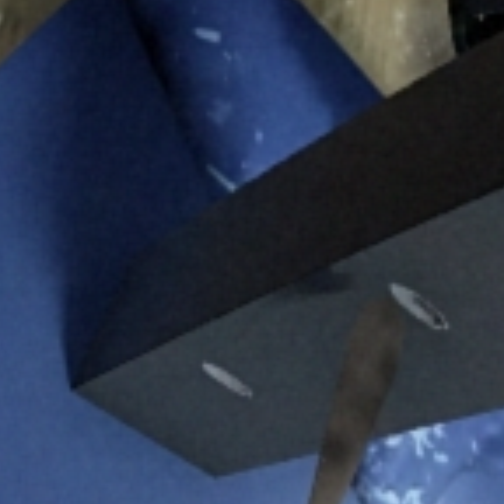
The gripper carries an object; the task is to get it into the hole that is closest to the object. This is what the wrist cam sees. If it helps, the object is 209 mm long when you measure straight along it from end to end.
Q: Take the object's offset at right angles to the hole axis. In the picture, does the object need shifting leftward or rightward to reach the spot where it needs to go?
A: It needs shifting rightward.

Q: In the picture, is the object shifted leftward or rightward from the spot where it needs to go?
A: It's shifted leftward.

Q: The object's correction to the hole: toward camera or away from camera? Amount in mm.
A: Away from camera, 7 mm.
